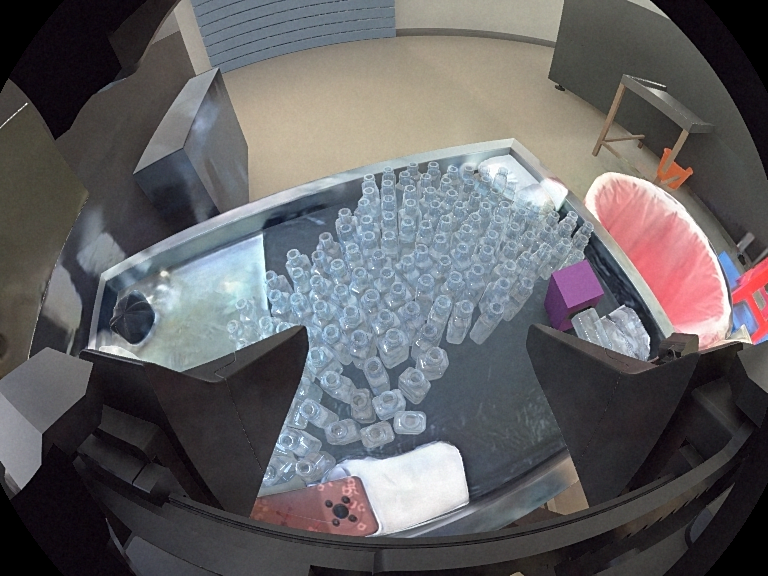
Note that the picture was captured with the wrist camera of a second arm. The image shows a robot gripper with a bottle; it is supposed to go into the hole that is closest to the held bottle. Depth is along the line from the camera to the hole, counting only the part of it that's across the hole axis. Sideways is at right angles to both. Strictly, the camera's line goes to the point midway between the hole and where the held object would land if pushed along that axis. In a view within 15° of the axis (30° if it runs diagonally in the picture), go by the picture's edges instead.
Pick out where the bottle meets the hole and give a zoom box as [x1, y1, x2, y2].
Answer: [540, 290, 640, 390]
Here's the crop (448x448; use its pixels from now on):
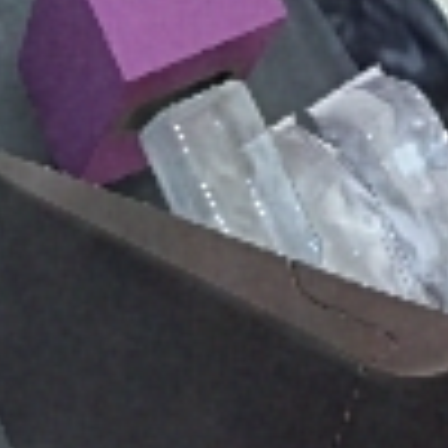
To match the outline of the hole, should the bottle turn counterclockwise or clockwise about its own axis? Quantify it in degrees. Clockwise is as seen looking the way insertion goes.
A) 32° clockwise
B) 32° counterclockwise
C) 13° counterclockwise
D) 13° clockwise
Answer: C
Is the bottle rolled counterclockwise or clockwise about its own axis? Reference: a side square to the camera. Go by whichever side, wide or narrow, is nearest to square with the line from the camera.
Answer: Clockwise
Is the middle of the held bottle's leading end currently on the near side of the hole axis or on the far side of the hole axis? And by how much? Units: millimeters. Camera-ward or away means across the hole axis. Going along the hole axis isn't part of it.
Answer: Unclear from this view: somewhere between 15 mm to the near side and 8 mm to the far side. I'd look again from closer, or from another side.
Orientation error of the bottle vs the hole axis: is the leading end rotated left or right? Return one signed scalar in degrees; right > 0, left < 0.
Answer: -3
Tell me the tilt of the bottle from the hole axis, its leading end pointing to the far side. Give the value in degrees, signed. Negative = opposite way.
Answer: -3
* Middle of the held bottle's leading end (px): (189, 106)
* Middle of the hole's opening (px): (178, 101)
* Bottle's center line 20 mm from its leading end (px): (217, 165)
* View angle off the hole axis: 76°
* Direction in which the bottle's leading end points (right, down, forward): [-0.23, -0.84, 0.50]
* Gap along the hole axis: 3 mm
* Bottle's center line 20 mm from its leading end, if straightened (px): (215, 166)
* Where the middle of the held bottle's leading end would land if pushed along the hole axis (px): (184, 96)
